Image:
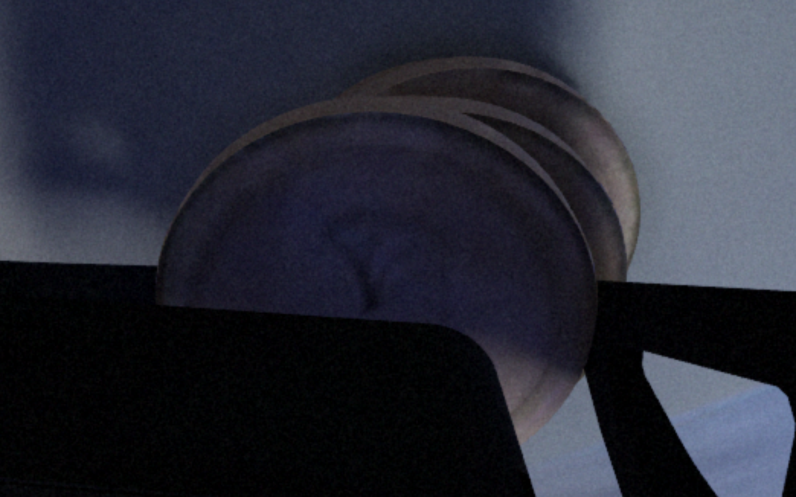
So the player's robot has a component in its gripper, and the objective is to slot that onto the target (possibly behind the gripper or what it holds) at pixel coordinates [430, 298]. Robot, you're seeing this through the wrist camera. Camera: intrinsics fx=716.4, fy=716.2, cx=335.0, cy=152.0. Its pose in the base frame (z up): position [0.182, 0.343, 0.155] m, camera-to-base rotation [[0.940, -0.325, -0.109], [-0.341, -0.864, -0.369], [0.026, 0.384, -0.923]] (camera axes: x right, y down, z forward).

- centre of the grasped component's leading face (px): x=372, y=294
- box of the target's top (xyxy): [229, 111, 630, 451]
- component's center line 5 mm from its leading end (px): x=372, y=309
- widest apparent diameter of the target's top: 401 px
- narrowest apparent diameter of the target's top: 334 px
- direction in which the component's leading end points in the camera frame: [0.07, -0.36, 0.93]
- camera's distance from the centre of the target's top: 14.6 cm
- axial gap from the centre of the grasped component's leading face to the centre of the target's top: 4 mm
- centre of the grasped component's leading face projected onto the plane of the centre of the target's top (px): x=371, y=281
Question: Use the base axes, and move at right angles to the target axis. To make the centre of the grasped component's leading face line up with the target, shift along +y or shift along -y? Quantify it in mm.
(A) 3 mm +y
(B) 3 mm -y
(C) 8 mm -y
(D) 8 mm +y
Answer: C
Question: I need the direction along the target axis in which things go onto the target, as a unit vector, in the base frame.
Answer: [0.00, 0.00, -1.00]
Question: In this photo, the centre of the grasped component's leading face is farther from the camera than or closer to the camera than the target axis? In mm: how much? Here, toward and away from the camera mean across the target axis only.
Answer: closer, 6 mm
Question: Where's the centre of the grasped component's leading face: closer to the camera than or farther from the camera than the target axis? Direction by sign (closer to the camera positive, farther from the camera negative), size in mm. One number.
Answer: +6
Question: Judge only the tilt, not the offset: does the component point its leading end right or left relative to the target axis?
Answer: right
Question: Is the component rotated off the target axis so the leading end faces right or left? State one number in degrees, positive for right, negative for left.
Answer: +4.8
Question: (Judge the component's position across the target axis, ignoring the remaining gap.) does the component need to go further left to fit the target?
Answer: no
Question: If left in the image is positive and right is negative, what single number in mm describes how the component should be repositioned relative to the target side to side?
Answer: -11 mm
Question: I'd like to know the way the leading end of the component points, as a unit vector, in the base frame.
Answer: [0.08, -0.05, -1.00]
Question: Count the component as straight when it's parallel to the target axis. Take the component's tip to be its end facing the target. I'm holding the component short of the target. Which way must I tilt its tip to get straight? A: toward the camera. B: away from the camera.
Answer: A
